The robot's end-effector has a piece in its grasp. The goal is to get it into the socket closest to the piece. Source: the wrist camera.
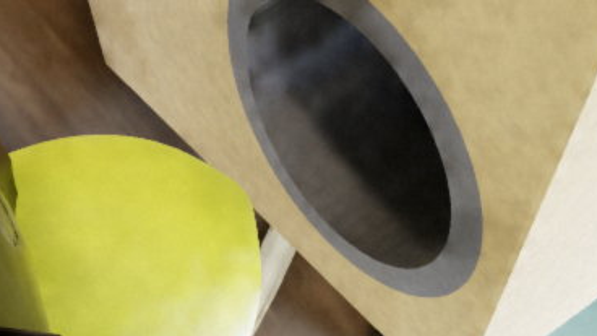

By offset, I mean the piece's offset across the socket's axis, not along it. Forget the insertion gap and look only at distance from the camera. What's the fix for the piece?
Move it away from the camera.
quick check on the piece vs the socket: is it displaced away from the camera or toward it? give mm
toward the camera, 8.3 mm
